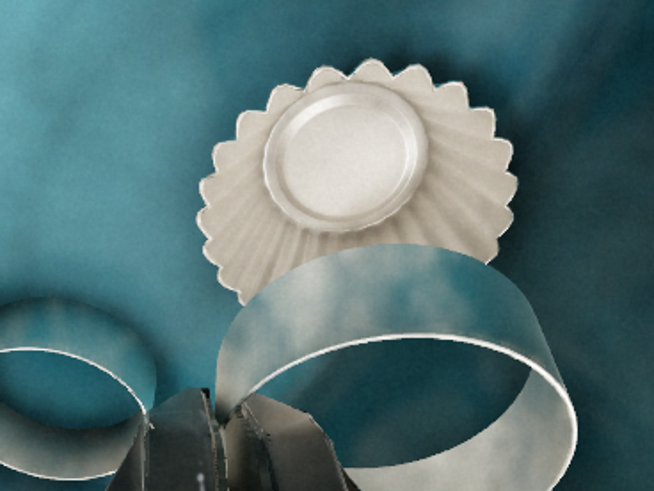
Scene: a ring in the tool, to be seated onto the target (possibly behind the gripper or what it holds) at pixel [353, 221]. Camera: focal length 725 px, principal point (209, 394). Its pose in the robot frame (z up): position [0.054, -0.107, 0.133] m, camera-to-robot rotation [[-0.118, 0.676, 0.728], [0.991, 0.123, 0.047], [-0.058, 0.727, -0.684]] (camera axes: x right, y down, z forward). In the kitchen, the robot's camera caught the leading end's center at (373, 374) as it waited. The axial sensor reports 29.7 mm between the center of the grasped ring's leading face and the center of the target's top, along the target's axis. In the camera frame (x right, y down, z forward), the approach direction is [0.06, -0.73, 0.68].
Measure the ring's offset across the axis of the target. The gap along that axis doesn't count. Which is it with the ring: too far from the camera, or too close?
Too far from the camera, 7.4 mm.
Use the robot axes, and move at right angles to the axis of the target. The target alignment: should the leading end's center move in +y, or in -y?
-y
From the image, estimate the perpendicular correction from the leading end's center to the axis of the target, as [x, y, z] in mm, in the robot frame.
[-7.0, -2.6, 0.0]
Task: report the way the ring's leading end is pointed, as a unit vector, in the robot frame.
[0.00, -0.02, -1.00]
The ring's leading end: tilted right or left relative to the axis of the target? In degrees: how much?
left, 1.0°
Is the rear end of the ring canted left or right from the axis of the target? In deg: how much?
right, 1.0°
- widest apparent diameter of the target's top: 327 px
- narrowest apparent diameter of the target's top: 269 px
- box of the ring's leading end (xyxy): [216, 242, 540, 470]
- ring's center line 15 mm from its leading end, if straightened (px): (383, 452)
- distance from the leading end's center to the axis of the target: 0.0074 m
